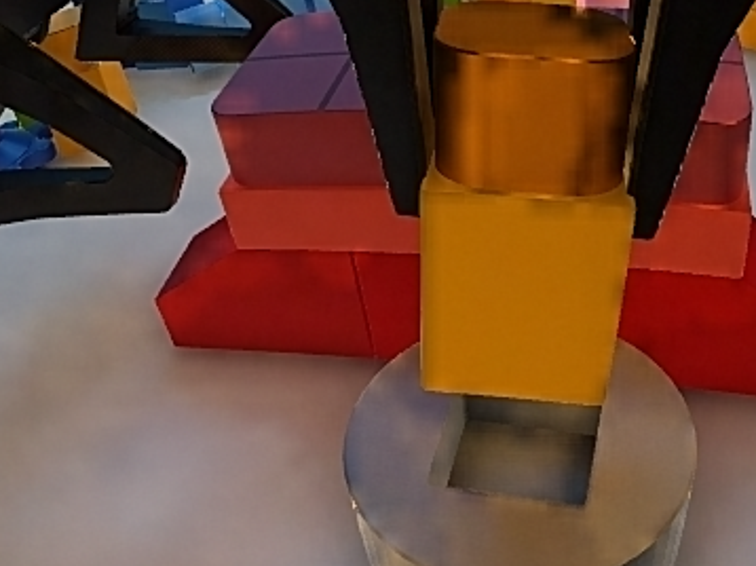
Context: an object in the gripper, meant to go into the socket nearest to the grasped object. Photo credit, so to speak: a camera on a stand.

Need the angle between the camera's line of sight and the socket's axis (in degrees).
41°
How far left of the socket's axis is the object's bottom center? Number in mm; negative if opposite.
-0.3
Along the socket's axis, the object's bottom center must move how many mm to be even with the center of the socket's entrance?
27.6 mm
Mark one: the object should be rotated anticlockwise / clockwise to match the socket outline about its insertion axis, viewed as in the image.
clockwise
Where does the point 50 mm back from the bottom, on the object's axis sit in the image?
(532, 77)
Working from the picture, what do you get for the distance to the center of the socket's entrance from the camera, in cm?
18.2 cm
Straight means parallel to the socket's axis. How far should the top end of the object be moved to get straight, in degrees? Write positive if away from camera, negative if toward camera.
-6°
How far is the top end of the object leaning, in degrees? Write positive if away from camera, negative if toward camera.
+6°
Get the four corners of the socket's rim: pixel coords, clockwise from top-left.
(460, 370), (604, 387), (585, 507), (425, 484)
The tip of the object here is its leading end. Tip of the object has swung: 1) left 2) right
1
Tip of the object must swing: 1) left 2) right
2
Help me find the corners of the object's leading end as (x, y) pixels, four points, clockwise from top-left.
(438, 288), (598, 302), (604, 407), (420, 391)
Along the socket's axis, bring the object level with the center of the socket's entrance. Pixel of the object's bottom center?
(520, 442)
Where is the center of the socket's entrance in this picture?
(519, 433)
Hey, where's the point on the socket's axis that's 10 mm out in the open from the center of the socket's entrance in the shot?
(517, 400)
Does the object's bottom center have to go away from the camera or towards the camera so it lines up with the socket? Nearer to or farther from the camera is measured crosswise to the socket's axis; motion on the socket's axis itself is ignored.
Away
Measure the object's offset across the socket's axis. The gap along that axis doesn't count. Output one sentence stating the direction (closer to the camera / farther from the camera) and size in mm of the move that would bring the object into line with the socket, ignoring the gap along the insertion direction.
Move it 2.3 mm farther from the camera.
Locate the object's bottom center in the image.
(516, 343)
